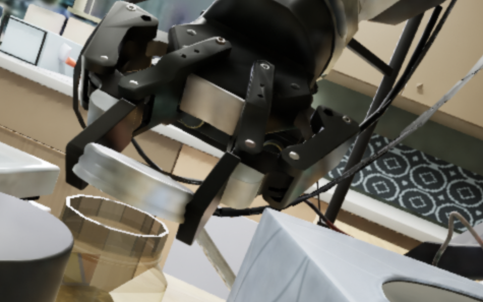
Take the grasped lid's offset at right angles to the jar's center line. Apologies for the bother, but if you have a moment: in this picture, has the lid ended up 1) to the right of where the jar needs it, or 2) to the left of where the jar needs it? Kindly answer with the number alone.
1
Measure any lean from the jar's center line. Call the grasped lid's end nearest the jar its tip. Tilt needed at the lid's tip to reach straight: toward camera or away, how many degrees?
Away, 6°
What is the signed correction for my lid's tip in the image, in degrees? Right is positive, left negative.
7°
